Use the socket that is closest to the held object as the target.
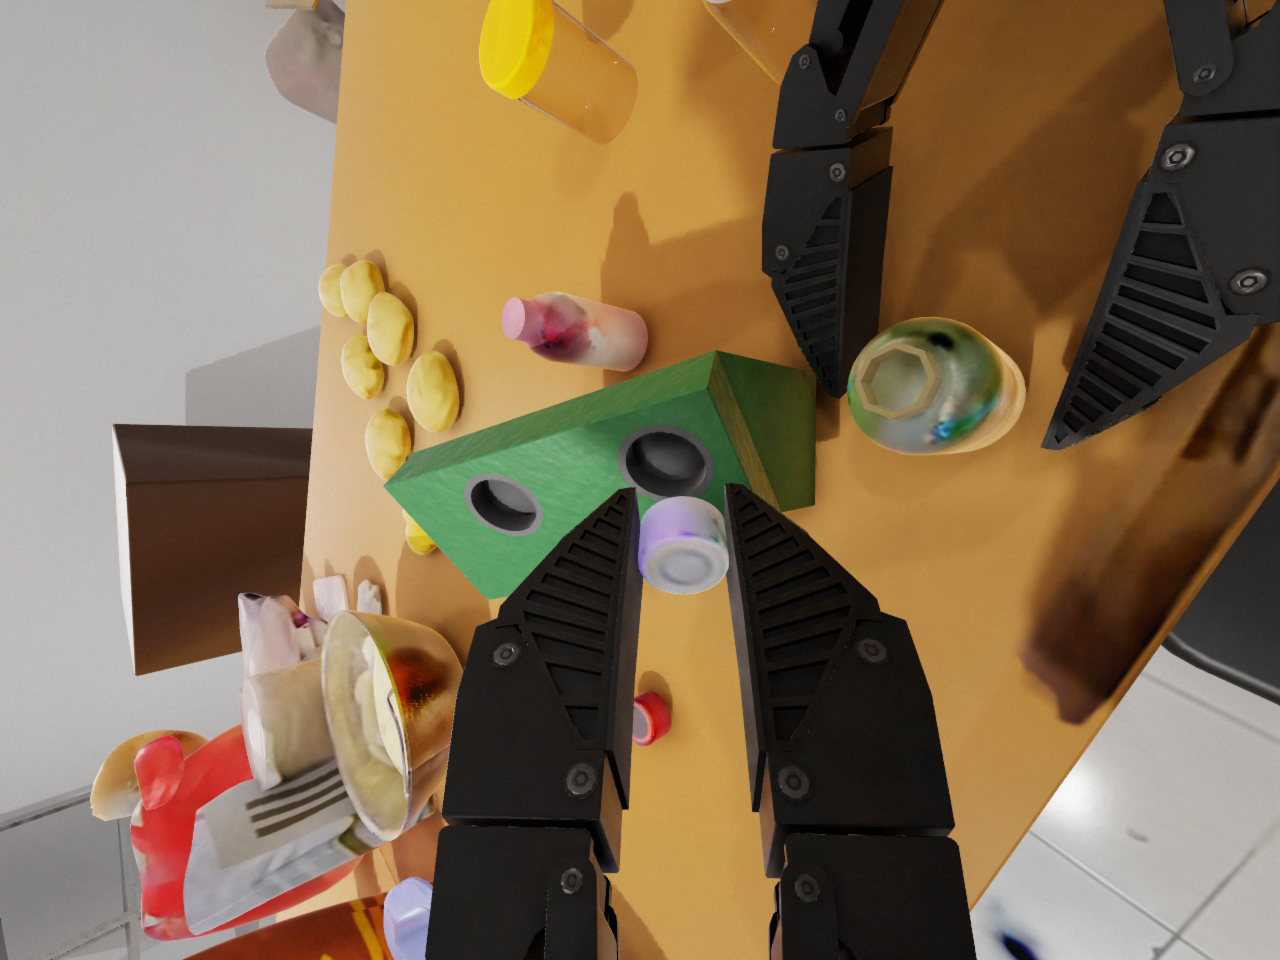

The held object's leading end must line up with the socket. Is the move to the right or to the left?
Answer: Left

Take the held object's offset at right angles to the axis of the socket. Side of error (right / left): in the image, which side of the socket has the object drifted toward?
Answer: Right

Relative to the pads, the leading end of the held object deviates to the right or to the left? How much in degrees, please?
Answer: 0 degrees

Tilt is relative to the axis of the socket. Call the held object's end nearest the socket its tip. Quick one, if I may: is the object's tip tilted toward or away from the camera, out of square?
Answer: Away

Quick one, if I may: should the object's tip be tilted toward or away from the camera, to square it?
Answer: Toward

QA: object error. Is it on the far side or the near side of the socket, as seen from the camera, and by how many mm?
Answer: Near side, 2.0 mm

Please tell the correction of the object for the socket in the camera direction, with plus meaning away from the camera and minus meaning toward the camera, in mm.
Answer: +2.0 mm

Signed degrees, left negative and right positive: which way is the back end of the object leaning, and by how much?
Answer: +9°

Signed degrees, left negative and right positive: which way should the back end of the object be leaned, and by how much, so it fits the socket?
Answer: -9°
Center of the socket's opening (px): (665, 466)
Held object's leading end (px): (682, 525)
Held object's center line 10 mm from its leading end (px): (683, 552)
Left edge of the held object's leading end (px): (640, 519)
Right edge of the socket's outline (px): (704, 476)
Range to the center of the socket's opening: 16.4 cm
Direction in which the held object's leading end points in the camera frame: [0.05, -0.62, 0.78]
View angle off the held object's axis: 44 degrees
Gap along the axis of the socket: 25.7 mm
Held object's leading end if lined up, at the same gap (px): (648, 522)
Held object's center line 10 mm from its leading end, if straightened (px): (676, 552)
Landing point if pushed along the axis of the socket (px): (694, 468)
